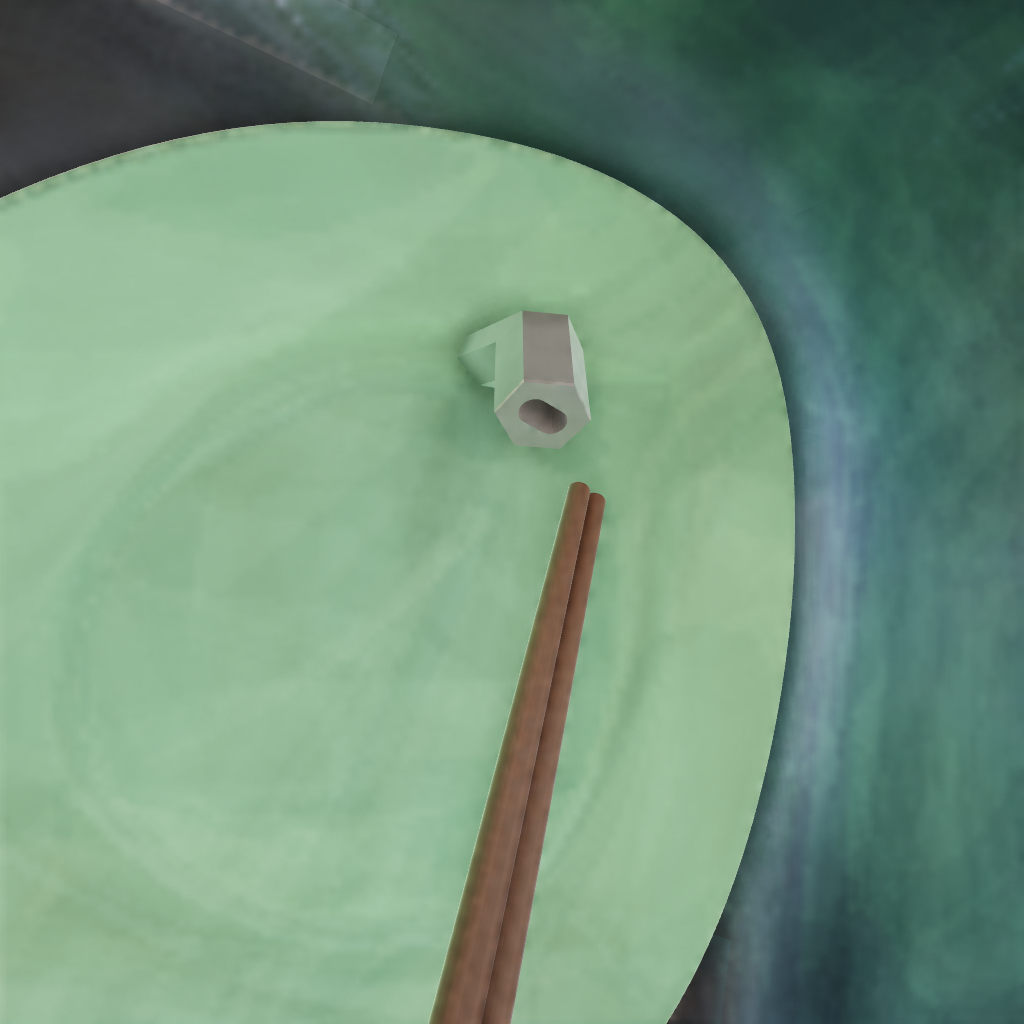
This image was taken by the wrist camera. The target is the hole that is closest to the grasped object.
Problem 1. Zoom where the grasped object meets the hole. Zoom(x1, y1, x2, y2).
zoom(420, 350, 730, 660)
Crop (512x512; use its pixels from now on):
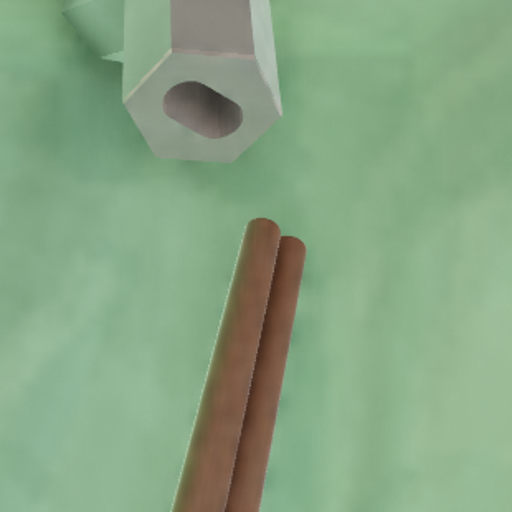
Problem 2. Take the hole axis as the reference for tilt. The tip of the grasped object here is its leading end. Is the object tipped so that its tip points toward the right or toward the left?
Its tip points toward the right.
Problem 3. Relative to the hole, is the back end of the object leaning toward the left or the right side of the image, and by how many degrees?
Toward the left side, 14 degrees
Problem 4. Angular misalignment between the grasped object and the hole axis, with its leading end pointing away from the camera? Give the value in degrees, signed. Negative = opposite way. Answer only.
-1
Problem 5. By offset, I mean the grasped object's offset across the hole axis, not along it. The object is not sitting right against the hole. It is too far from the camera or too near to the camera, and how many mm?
Too far from the camera, by 5.6 mm.
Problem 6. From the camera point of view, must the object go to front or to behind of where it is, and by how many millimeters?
To front, 5.6 mm
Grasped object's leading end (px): (276, 236)
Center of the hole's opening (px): (202, 110)
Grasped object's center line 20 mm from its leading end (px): (243, 385)
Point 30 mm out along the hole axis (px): (211, 310)
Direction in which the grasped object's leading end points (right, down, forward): [0.23, -0.76, 0.60]
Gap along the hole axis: 15.5 mm
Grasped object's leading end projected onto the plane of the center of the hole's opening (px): (267, 140)
